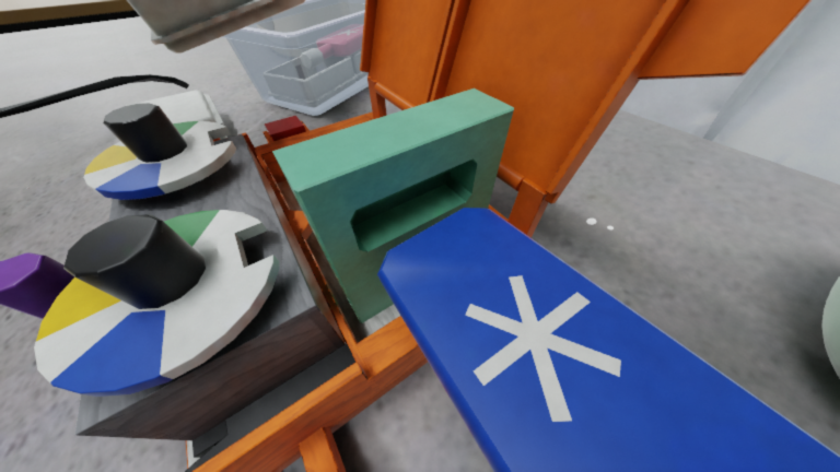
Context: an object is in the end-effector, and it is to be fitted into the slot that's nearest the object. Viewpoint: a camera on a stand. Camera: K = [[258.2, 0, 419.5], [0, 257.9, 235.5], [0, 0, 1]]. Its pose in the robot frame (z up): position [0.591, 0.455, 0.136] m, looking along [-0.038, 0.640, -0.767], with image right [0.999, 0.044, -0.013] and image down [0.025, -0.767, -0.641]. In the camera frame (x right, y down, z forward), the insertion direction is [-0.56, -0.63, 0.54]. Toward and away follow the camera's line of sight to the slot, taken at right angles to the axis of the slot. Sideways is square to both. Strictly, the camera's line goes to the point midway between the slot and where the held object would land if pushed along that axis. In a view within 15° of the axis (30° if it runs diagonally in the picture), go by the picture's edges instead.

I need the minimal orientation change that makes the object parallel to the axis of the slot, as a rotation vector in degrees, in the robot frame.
[7, 5, 3]
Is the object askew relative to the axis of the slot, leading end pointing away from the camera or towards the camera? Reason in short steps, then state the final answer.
If it were straight, the object would be seen about 59° from end-on
It's seen about 50° from end-on
Its back end leans 59 - 50 = 9° towards the camera, so its leading end points away from the camera
Answer: away
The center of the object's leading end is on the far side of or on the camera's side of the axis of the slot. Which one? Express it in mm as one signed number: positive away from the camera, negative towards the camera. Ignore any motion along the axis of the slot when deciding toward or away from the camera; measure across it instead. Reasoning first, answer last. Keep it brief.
Leading end at (428, 238), slot at (420, 205)
Gap along the axis ≈ 7.5 mm
Pushed straight in, it lands at (416, 224)
Its miss has a component of 10.9 px away from the camera
Scale that way ≈ 1.79 px/mm
Offset = 10.9 / 1.79 = 6.1 mm
Answer: 6.1
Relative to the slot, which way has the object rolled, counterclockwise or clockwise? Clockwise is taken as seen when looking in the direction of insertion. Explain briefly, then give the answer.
Across its leading end, its midline runs from (387, 263) to (467, 216)
Matched to the slot, that would run from (385, 259) to (467, 220)
So it's rolled about 7° counterclockwise
Answer: counterclockwise
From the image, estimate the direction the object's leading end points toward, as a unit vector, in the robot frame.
[-0.54, 0.83, -0.15]
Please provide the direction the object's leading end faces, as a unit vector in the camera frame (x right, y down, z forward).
[-0.50, -0.55, 0.67]
